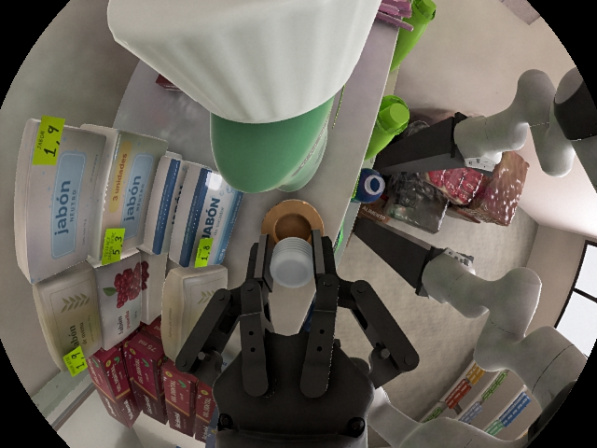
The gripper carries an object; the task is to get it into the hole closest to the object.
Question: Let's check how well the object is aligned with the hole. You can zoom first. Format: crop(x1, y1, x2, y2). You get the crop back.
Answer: crop(240, 190, 370, 320)
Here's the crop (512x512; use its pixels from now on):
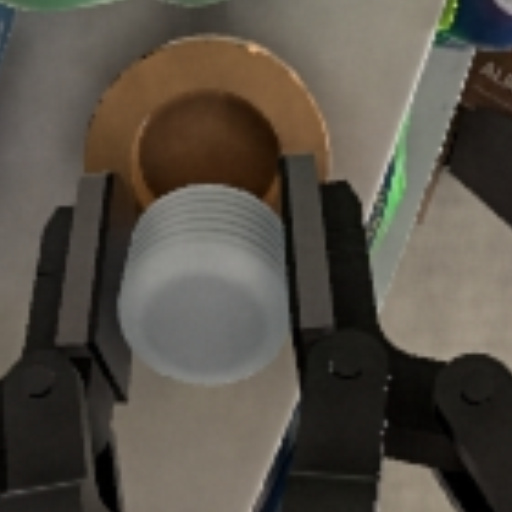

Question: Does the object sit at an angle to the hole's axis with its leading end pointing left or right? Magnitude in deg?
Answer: 1.6° right
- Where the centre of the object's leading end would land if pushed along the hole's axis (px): (213, 231)
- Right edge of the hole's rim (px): (283, 165)
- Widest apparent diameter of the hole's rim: 153 px
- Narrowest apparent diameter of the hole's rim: 150 px
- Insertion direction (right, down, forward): [0.02, -0.16, 0.99]

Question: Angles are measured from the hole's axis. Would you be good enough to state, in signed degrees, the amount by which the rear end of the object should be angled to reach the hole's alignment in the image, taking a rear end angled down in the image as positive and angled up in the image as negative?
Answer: -14.2°

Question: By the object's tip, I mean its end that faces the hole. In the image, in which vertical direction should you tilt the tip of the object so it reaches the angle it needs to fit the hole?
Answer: Down
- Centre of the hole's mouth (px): (206, 165)

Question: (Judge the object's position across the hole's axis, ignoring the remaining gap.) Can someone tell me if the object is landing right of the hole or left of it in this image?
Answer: It's landing right of it.

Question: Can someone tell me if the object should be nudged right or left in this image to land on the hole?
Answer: It should be nudged left.
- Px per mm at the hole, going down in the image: 4.8

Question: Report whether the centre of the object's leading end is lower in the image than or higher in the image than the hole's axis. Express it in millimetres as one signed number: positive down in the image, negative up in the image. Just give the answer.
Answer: 13.7

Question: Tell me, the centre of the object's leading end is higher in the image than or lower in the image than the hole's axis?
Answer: Lower
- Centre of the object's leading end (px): (210, 255)
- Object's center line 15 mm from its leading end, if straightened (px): (207, 280)
